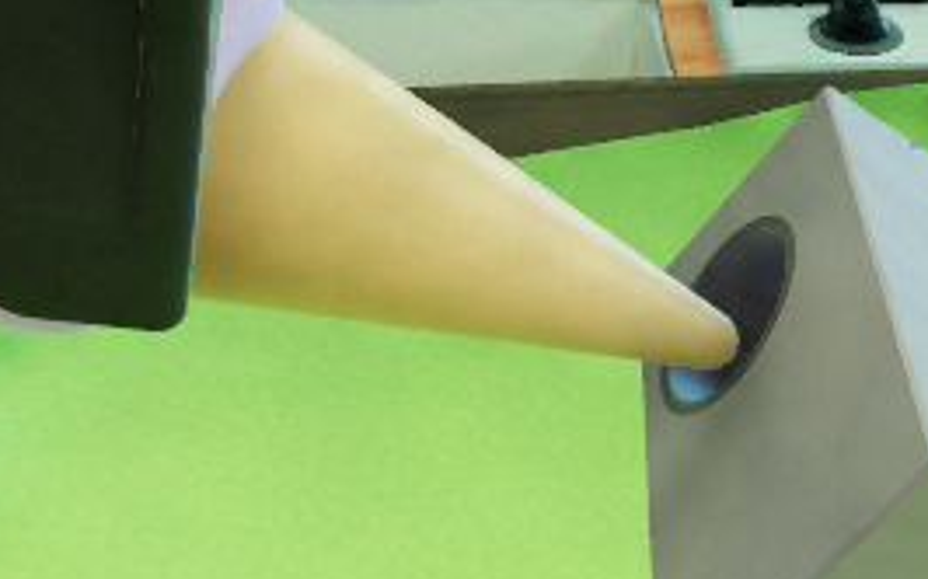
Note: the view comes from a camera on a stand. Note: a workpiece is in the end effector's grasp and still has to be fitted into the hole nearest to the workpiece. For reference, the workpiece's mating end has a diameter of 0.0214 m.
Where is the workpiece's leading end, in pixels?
[734, 350]
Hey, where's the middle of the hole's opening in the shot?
[725, 312]
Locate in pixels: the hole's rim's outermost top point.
[771, 228]
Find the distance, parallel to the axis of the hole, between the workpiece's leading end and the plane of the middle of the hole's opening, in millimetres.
2 mm
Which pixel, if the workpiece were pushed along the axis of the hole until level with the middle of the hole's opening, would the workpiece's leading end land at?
[748, 357]
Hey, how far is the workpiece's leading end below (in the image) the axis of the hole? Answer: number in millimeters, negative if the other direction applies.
+3
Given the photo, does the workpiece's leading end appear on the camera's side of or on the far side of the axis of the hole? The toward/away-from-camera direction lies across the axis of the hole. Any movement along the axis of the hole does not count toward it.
Camera's side
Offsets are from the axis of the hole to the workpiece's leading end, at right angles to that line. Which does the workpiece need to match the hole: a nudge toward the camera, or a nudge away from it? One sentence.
It needs a nudge away from the camera.
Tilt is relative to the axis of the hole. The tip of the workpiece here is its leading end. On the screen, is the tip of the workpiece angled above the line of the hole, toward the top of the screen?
Yes
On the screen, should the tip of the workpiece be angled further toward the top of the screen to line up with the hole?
No
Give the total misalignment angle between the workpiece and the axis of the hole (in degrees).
5.5 degrees
